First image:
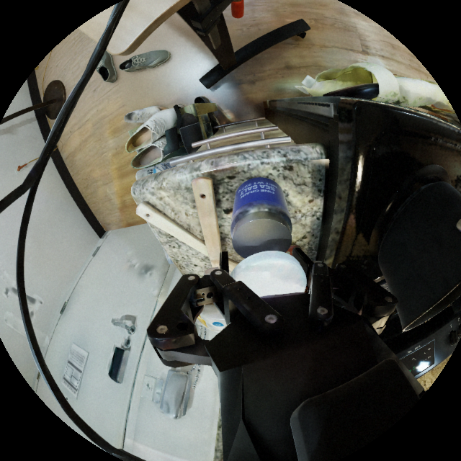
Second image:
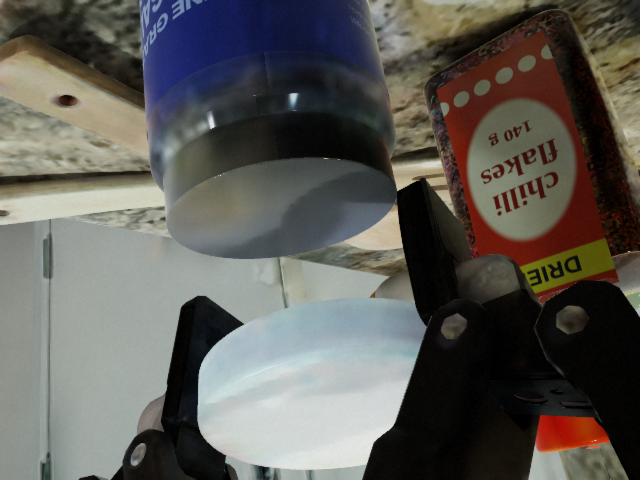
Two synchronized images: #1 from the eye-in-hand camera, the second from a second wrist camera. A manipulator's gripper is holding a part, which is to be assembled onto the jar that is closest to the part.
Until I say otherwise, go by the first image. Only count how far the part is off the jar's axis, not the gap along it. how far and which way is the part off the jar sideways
1.5 mm right

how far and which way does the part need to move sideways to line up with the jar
1.5 mm left

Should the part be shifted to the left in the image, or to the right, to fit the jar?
It should be shifted to the left.

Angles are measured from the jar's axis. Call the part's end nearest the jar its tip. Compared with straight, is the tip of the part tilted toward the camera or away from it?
The tip is tilted 17° away from the camera.

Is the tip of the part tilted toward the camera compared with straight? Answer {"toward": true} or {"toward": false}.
{"toward": false}

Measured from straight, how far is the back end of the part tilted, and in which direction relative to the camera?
17°, toward the camera

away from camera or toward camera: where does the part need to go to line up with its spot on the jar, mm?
toward camera, 9.2 mm

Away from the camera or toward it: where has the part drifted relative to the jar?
Away from it

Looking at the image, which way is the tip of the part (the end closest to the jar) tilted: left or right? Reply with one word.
left

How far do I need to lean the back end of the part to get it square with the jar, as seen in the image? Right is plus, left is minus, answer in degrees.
-9°

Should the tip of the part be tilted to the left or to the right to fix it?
The tip should be tilted to the right.
